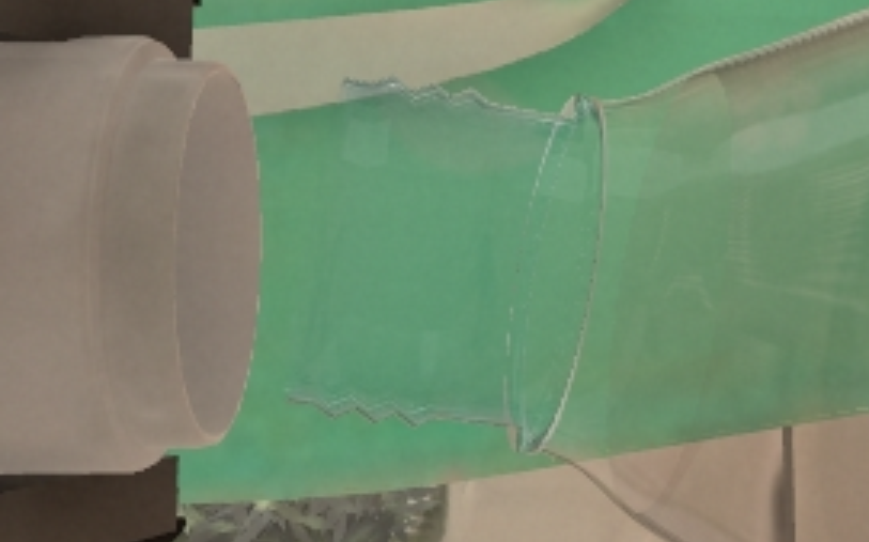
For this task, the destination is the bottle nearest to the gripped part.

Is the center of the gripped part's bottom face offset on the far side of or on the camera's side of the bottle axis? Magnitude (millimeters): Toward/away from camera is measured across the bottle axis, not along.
Unclear from this view: probably between 11.0 mm to the camera's side and 3.0 mm to the far side. I'd look again from closer, or from another side.
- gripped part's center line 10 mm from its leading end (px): (79, 253)
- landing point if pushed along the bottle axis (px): (339, 268)
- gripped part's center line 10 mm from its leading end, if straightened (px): (76, 232)

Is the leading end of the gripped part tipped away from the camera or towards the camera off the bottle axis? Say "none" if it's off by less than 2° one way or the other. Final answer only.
towards
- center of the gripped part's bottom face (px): (221, 252)

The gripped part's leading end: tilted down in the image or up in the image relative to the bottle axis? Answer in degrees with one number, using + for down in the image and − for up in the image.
-9

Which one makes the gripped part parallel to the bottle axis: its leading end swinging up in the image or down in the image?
down
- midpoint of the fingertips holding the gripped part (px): (26, 258)
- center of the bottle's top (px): (344, 242)
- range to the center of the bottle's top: 15.8 cm
